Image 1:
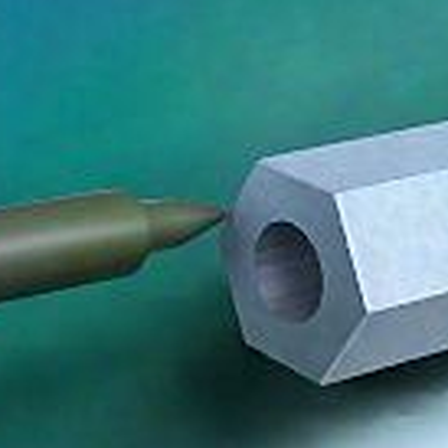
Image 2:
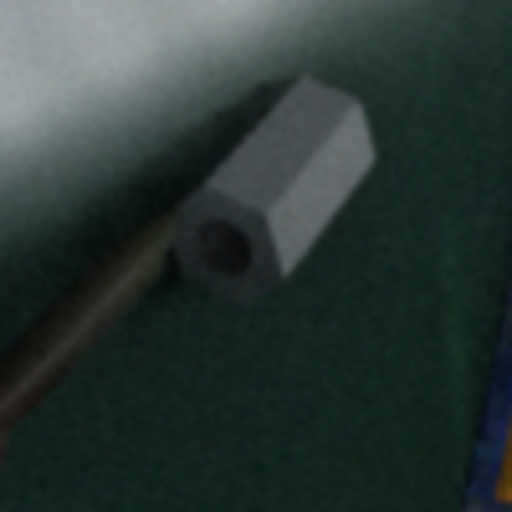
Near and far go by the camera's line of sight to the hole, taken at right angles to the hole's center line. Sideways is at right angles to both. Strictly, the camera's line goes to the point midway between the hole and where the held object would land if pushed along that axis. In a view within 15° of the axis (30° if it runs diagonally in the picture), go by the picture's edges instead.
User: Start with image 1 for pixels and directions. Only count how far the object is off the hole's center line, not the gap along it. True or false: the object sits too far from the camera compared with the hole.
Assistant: True
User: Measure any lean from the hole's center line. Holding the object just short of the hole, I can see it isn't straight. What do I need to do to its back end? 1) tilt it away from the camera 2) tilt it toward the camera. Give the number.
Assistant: 1
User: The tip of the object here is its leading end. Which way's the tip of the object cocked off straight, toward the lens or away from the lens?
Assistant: Away
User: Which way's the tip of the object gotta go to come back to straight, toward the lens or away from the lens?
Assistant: Toward
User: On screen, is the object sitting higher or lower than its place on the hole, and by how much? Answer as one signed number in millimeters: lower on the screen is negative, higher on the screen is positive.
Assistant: +6.6 mm
